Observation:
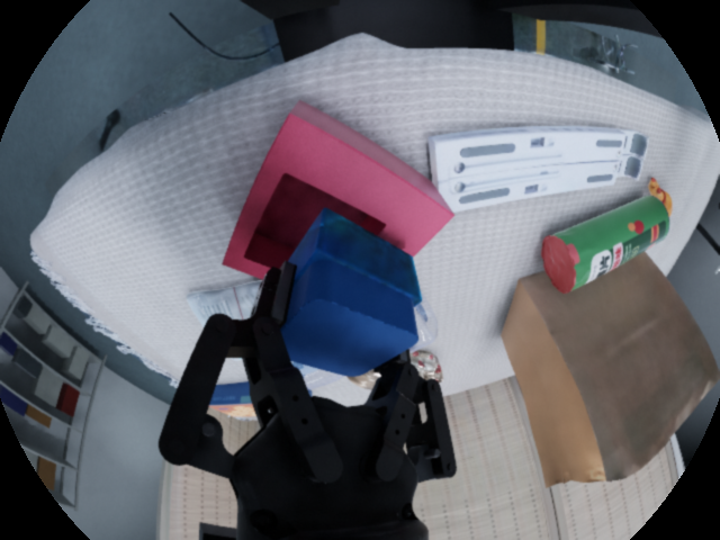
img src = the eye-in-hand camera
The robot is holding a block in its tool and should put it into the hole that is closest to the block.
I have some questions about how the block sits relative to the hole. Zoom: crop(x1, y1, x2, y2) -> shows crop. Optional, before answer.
crop(140, 90, 520, 470)
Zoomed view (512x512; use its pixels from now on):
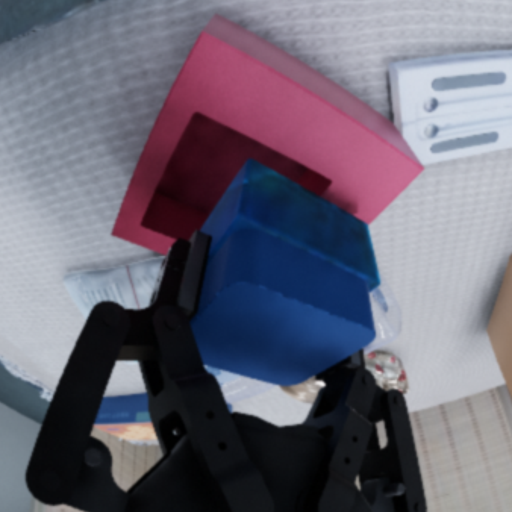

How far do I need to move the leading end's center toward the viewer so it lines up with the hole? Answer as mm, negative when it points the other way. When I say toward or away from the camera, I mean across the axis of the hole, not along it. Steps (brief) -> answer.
Leading end at (273, 237), hole at (230, 203)
Gap along the axis ≈ 6.8 mm
Pushed straight in, it lands at (273, 228)
Its miss has a component of 25.6 px away from the viewer
Scale that way ≈ 1.6 px/mm
Offset = 25.6 / 1.6 = 16.0 mm
So: 16.0

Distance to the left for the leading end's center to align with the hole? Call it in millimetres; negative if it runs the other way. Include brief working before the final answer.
Leading end at (273, 237), hole at (230, 203)
Gap along the axis ≈ 6.8 mm
Pushed straight in, it lands at (273, 228)
Its miss has a component of 42.4 px to the right
Scale that way ≈ 2.1 px/mm
Offset = 42.4 / 2.1 = 20.2 mm
So: 20.2

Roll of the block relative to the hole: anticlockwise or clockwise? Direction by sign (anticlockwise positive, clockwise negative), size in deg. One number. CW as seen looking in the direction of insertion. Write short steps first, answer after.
Across its leading end, its midline runs from (213, 208) to (326, 262)
Matched to the hole, that would run from (213, 209) to (327, 262)
So it's rolled about 0°
So: 0

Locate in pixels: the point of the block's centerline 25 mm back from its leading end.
(272, 278)

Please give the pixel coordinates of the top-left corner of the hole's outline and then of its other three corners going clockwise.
(194, 110), (333, 181), (257, 269), (139, 225)

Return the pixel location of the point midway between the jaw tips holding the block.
(268, 278)

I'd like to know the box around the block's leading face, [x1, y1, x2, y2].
[186, 157, 369, 294]

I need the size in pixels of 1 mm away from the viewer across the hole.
1.7

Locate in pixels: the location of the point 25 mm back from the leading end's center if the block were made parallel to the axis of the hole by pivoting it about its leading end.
(277, 278)

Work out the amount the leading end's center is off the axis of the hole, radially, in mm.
25.7
